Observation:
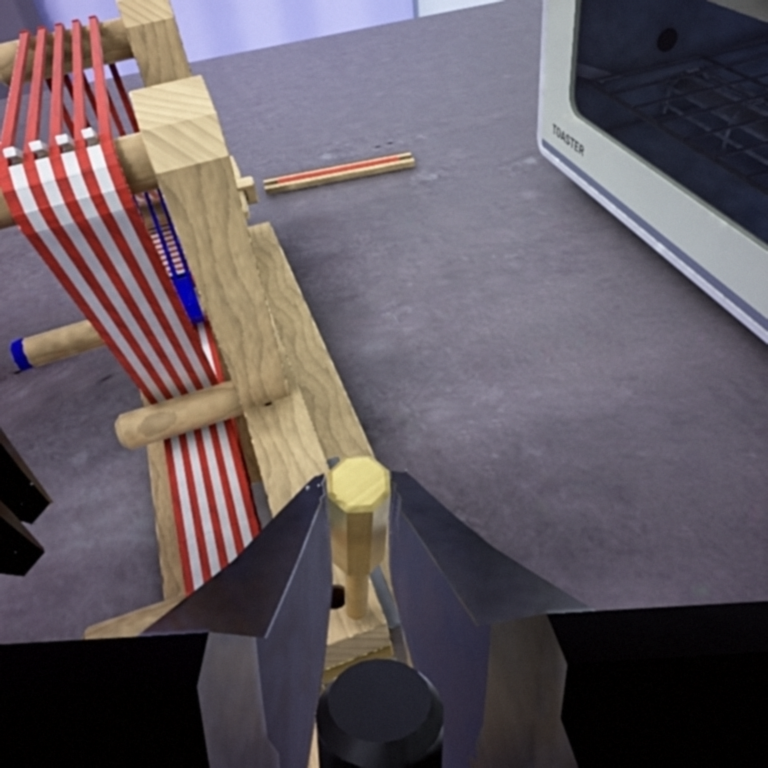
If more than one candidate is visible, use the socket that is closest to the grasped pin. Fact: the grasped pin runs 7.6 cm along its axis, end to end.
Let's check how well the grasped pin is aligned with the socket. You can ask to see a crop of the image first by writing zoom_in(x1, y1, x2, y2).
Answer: zoom_in(300, 510, 440, 650)
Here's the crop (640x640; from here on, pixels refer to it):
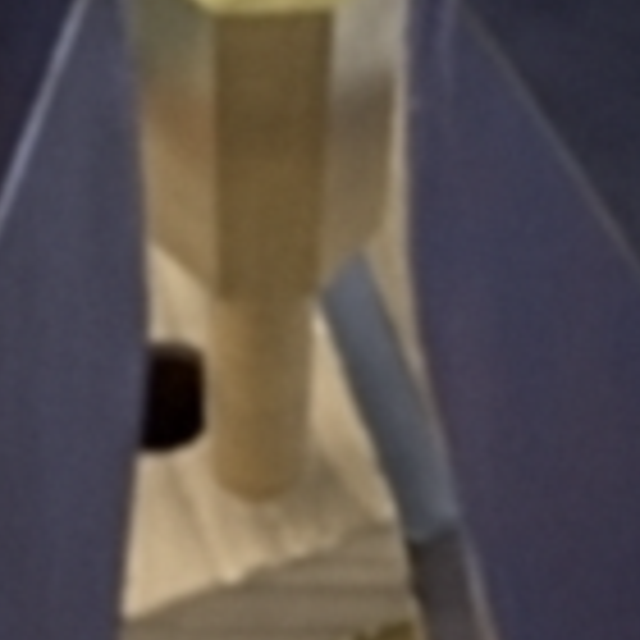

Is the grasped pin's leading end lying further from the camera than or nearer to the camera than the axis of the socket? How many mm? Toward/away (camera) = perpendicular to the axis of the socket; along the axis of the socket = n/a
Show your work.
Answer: Lower end at x=257, y=459, socket at x=162, y=395
Gap along the axis ≈ 1.9 mm
Pushed straight in, it lands at x=261, y=475
Its miss has a component of 106.0 px nearer to the camera
Scale that way ≈ 14.75 px/mm
Offset = 106.0 / 14.75 = 7.2 mm
Final answer: 7.2 mm nearer

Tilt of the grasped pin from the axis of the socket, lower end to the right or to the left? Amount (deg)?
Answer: 5° left

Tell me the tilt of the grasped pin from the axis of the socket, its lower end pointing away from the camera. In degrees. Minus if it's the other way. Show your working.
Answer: If it were straight, the grasped pin would be seen about 30° from end-on
It's seen about 17° from end-on
Its tail end leans 30 - 17 = 13° nearer to the camera, so its lower end points further from the camera
Final answer: +13
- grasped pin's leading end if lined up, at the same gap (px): x=157, y=379
